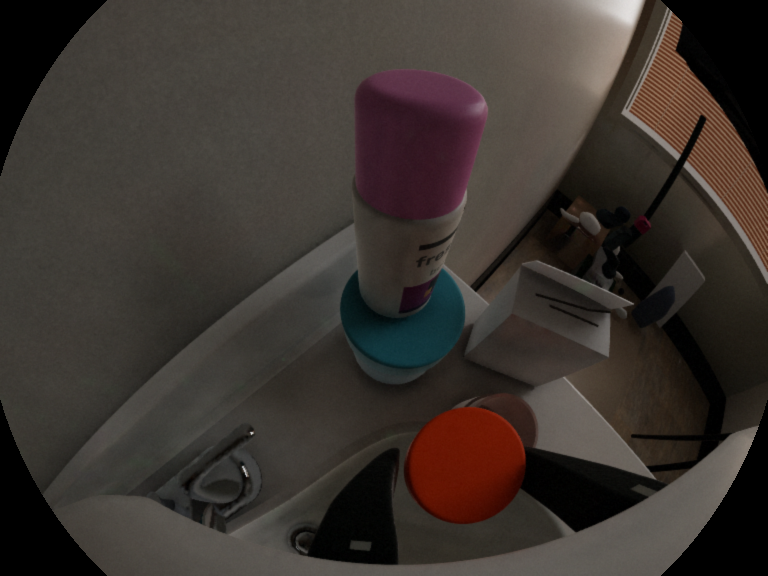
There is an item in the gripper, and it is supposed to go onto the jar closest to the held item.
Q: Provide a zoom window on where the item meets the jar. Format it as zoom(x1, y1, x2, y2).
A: zoom(280, 226, 630, 576)
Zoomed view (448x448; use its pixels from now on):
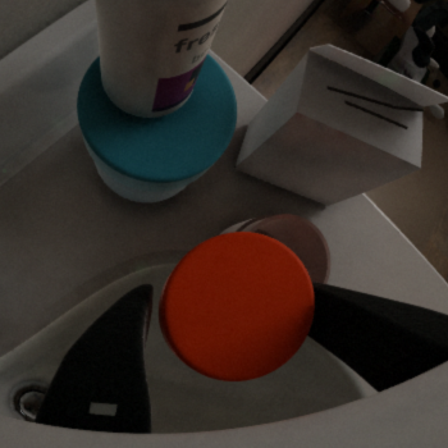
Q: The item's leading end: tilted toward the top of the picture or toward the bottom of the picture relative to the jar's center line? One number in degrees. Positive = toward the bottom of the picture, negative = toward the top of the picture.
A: +10
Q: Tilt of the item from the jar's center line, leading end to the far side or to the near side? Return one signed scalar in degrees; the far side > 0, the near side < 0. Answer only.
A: +5
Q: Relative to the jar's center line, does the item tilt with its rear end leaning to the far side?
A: no
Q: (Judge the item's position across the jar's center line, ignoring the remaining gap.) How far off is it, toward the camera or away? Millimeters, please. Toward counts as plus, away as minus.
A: +28.0 mm
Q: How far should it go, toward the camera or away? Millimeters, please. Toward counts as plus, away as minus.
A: -28.0 mm
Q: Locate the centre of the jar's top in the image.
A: (285, 266)
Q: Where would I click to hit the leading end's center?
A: (230, 308)
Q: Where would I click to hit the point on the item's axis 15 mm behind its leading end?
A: (241, 305)
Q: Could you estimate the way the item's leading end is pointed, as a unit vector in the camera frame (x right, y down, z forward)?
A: [0.00, 0.64, 0.77]
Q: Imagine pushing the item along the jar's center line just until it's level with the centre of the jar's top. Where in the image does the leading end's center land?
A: (217, 302)
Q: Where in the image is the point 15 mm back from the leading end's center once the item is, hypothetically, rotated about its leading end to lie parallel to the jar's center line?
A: (243, 313)
